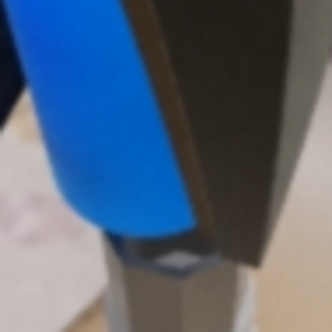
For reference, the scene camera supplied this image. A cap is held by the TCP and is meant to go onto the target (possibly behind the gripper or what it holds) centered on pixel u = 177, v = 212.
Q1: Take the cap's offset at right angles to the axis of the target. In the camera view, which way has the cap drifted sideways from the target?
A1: To the left
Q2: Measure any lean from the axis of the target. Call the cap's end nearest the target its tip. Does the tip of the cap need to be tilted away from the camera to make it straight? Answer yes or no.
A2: no
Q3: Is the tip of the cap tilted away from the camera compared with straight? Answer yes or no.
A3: yes
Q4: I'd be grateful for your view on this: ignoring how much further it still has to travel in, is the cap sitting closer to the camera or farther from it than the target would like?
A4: farther
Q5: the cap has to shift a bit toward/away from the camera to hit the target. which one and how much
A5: toward, 5 mm
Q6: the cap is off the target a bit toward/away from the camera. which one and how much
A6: away, 5 mm
